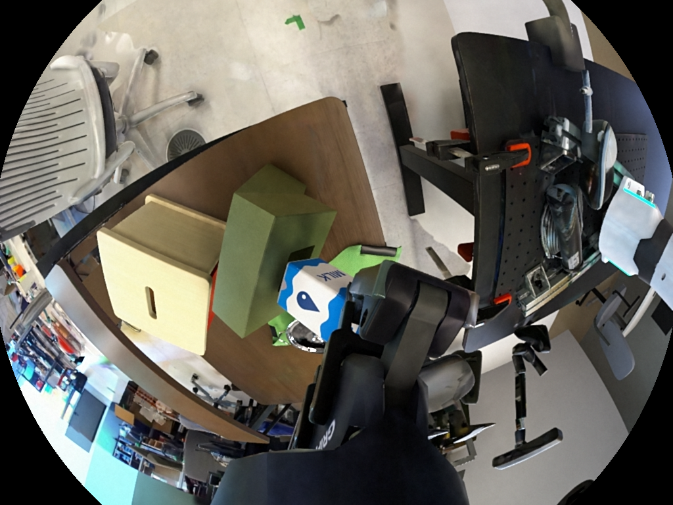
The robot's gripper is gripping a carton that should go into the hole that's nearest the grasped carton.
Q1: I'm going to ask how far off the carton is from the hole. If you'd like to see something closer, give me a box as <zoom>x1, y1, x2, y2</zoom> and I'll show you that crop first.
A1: <zoom>240, 210, 380, 350</zoom>
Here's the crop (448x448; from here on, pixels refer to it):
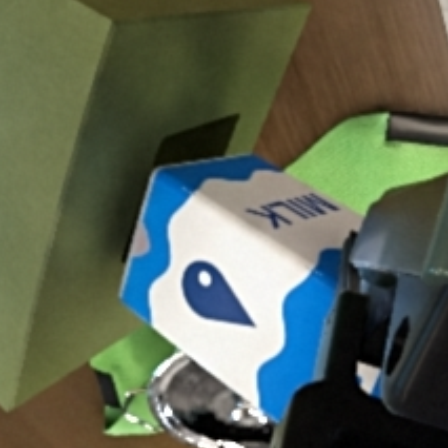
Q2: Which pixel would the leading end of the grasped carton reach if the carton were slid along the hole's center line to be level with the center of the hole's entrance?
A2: (153, 204)
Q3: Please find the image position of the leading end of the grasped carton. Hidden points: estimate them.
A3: (181, 222)
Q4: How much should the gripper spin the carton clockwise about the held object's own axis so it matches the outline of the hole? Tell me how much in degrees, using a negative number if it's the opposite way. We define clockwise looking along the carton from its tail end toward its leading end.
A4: -2
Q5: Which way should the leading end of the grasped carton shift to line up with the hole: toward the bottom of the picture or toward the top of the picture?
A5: up
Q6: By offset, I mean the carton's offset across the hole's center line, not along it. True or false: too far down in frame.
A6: True
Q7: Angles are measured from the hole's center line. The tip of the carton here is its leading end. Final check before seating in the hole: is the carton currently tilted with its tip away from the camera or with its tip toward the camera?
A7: It is tilted with its tip 12° away from the camera.
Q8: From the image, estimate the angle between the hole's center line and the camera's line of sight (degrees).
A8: 67
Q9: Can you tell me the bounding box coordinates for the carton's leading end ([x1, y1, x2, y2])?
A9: [113, 151, 245, 298]
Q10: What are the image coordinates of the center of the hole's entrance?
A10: (181, 186)
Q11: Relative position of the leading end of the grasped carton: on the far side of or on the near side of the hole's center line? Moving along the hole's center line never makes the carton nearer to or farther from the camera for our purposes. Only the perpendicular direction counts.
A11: near side
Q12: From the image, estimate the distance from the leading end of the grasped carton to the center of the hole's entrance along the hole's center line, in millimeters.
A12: 9.4
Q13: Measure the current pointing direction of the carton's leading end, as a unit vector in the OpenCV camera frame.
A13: [-0.78, -0.41, 0.47]
